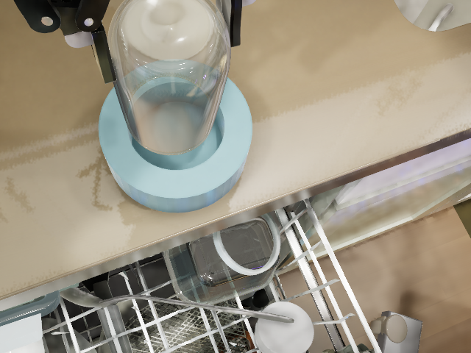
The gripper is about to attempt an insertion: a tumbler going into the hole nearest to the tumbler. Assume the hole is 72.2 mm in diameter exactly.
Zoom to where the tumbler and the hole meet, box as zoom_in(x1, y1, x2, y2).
zoom_in(30, 0, 310, 280)
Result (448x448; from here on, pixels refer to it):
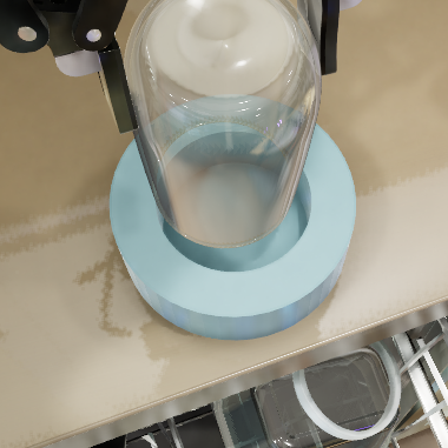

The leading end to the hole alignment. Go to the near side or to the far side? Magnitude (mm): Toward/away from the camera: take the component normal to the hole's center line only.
7.1 mm to the near side

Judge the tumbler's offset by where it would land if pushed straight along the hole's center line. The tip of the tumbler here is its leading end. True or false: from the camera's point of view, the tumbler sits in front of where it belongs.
False

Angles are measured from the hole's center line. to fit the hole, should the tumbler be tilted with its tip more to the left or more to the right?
right

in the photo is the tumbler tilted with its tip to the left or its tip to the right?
left

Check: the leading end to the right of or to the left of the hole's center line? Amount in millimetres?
4.0 mm left

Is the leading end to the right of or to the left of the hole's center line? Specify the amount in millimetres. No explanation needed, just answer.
4.0 mm left

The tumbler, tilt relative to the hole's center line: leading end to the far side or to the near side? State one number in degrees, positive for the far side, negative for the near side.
2

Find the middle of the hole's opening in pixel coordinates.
(234, 199)

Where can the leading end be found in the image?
(224, 182)

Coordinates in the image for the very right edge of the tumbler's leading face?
(294, 179)

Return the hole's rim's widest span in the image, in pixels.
156

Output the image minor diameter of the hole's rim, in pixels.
140

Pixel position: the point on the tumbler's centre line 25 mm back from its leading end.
(224, 159)

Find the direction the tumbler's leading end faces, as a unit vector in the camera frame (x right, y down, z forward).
[-0.12, 0.30, 0.95]

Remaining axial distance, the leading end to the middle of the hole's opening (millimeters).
3.6 mm

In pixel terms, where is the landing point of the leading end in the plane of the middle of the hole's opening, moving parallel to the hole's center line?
(224, 186)
